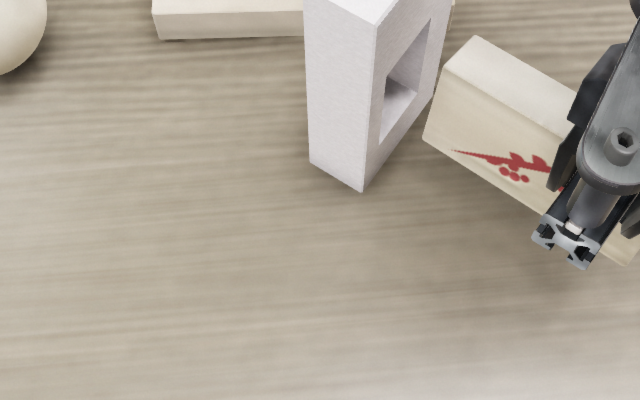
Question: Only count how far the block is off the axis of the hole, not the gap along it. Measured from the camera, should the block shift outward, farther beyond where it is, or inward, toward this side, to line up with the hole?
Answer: Inward

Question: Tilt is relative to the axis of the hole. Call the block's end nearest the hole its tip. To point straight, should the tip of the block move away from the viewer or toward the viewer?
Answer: toward

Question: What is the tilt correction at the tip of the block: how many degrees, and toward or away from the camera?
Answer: 3° toward the camera

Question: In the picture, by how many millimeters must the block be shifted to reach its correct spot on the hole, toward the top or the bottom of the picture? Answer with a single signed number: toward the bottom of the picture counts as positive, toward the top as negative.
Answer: +4.6 mm

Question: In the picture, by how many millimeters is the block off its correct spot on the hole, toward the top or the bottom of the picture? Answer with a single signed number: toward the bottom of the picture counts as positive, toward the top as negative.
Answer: -4.6 mm

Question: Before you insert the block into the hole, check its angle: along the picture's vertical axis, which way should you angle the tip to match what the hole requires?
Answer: Down
